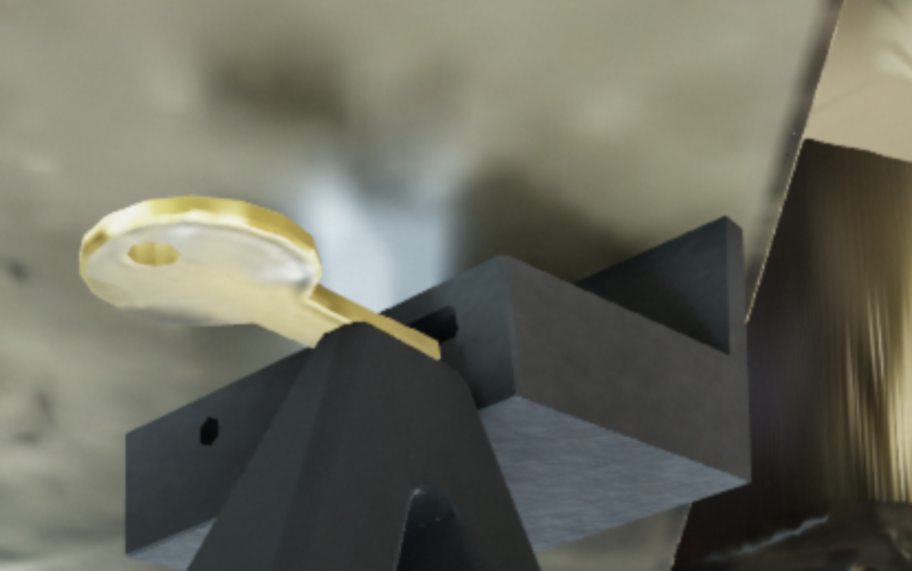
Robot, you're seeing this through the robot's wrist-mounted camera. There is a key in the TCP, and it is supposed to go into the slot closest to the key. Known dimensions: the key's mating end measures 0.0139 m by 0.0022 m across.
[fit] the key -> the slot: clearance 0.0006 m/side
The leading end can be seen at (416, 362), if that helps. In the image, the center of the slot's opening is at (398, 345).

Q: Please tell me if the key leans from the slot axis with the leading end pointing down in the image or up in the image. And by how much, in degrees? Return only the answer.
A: Down, 3°

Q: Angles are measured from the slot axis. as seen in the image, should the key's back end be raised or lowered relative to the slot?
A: it should be lowered.

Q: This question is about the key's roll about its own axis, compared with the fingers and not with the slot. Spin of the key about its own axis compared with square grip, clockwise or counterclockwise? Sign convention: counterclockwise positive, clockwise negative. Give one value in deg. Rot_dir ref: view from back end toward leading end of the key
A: 0

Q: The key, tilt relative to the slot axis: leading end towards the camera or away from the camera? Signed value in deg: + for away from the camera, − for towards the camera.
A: -1

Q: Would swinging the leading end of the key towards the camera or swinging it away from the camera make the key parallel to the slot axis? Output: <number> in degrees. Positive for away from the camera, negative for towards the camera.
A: 1

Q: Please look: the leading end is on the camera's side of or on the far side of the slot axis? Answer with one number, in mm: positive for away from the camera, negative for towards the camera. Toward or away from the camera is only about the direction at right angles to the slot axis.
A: -8.5

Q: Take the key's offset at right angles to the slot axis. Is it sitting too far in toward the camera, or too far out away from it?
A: Too far in toward the camera
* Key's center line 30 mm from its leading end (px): (154, 245)
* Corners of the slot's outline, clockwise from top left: (341, 355), (455, 301), (458, 335), (343, 387)
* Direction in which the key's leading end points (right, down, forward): [0.69, 0.33, 0.65]
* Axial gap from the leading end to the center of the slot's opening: 5.1 mm
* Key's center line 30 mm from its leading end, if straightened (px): (151, 265)
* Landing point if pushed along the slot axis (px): (454, 376)
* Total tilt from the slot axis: 3°
